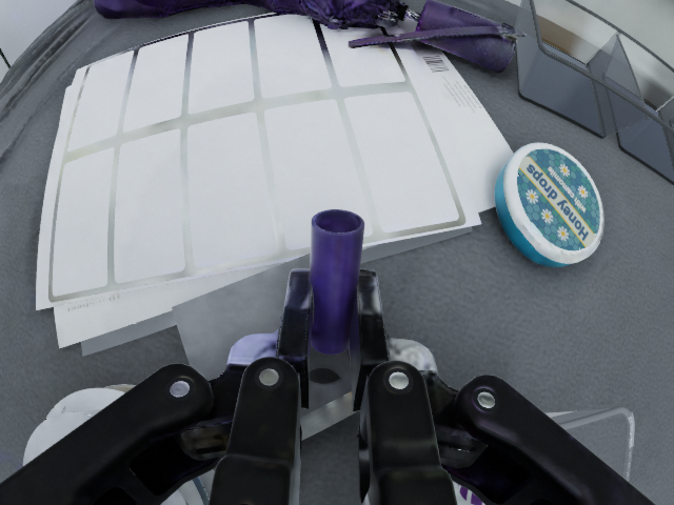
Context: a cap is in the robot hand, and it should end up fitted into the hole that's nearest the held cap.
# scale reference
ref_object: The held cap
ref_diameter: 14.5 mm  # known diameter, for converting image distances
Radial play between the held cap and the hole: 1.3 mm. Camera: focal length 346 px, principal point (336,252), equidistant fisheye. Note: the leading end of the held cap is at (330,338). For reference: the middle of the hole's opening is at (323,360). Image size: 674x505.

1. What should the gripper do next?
Swing the cap's tail end 14° closer to the camera, pivoting on its leading end. Shift the cap 1.8 mm left and 6.9 mm closer to the camera. Then slide it straight in.

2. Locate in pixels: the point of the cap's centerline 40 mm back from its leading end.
(336,237)

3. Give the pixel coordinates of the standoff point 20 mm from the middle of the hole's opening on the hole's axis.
(324,332)

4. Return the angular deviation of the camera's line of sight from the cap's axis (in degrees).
42°

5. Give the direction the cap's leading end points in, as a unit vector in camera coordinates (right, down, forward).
[-0.06, 0.83, 0.55]

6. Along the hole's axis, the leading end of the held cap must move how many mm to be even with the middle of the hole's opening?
3.1 mm

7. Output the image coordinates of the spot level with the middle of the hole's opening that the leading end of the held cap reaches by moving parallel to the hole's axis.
(329,342)

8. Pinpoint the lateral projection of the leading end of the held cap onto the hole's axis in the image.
(323,356)
